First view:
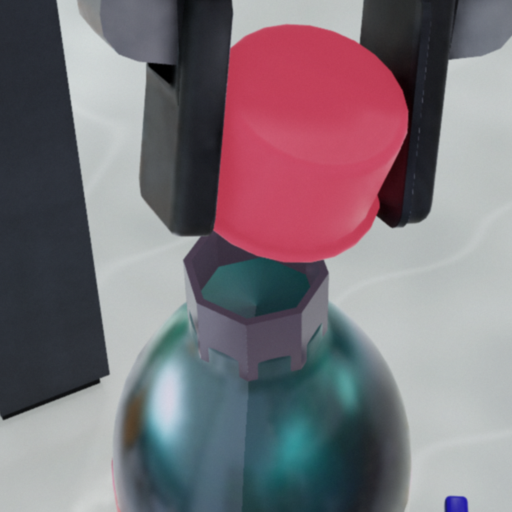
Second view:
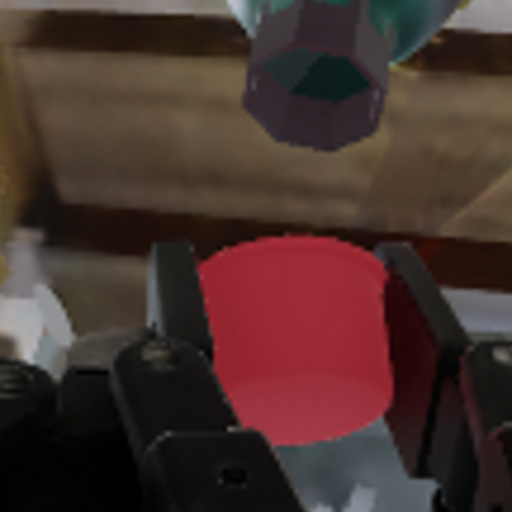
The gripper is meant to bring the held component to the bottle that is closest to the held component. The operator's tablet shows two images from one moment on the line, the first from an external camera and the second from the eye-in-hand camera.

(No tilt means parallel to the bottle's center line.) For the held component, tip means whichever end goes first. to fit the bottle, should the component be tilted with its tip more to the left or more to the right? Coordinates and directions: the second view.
right
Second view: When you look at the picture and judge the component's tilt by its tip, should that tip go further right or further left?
The tip should go further right.
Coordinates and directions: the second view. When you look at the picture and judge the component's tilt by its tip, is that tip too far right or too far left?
The tip is too far left.
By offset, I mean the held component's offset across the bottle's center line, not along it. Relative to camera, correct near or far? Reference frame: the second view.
Near
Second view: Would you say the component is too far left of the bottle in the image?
No
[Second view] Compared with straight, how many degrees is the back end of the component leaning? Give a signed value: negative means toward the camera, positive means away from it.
+7°
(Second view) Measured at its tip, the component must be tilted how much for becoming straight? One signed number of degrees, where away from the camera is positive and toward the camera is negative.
+7°
